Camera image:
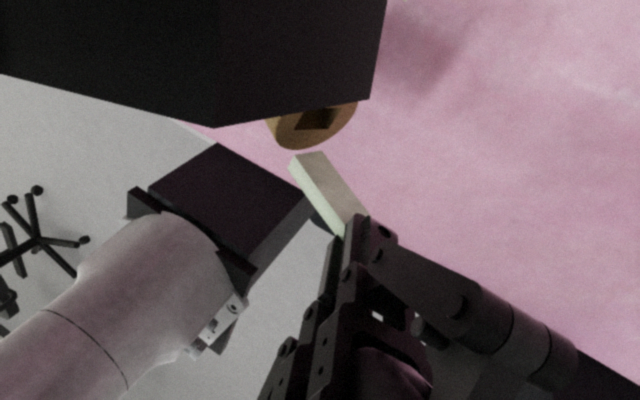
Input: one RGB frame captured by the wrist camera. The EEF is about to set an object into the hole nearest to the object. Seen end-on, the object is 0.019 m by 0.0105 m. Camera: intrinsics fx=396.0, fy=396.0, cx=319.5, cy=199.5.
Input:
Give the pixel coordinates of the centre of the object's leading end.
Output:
[304, 159]

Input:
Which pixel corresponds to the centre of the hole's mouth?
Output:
[317, 119]

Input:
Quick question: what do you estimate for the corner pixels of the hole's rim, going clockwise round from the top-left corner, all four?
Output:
[306, 107], [342, 108], [328, 128], [293, 130]

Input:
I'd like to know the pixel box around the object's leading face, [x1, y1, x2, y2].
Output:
[286, 150, 321, 168]

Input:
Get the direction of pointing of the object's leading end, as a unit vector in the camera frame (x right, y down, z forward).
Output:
[-0.56, -0.74, 0.38]

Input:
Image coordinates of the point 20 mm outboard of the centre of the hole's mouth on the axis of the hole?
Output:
[336, 147]

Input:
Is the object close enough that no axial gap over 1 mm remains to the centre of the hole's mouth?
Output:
No

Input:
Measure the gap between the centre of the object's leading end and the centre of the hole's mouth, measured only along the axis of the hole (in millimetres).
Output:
15.7

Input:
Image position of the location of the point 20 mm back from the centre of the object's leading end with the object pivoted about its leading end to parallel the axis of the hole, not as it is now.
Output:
[323, 190]

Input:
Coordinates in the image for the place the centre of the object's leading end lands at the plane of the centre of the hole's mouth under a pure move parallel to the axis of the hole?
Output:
[291, 136]

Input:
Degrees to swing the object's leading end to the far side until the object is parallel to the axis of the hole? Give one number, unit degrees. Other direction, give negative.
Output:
0

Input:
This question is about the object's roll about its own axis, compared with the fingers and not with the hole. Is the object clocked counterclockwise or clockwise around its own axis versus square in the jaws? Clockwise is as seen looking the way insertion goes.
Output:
Counterclockwise

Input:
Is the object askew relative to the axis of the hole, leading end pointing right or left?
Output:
Left

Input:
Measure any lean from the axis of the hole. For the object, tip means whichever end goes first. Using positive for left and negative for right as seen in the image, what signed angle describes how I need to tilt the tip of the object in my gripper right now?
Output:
-7°
